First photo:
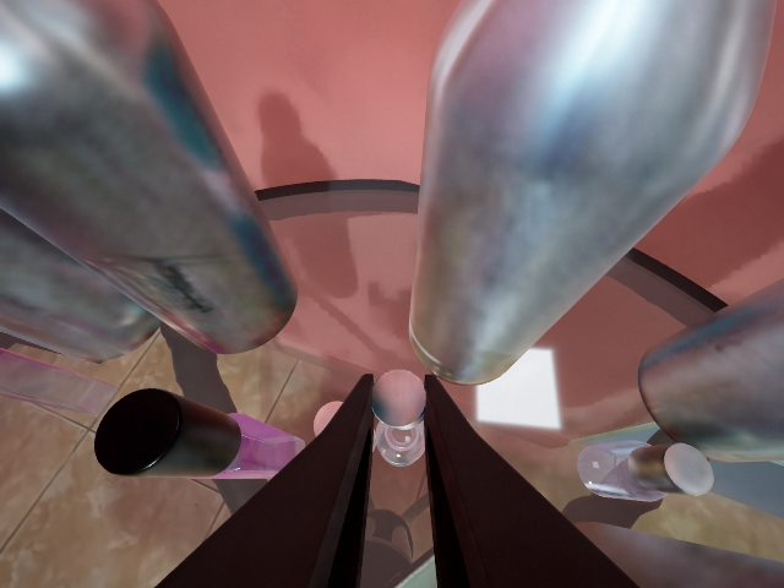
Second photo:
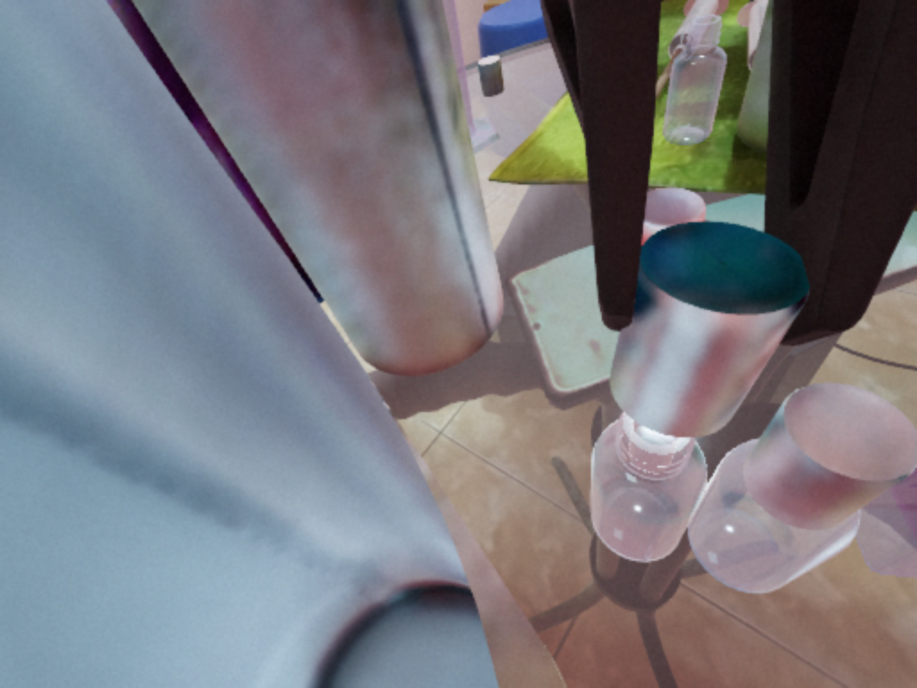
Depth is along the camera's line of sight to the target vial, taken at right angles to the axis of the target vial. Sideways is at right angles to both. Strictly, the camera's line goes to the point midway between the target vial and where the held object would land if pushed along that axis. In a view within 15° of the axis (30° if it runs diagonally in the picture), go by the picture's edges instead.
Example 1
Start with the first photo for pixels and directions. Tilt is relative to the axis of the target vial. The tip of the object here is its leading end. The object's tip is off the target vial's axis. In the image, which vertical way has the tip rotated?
Up

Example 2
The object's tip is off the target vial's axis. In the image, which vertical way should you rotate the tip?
Down

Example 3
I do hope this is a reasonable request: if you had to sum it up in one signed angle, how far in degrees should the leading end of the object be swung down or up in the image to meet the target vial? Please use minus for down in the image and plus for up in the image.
-5°

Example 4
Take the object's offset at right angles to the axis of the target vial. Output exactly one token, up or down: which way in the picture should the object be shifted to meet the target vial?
down

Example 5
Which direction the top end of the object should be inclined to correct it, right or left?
It should be inclined to the right.

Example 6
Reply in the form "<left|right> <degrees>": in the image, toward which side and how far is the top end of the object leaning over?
left 6

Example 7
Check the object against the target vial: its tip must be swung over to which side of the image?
Left
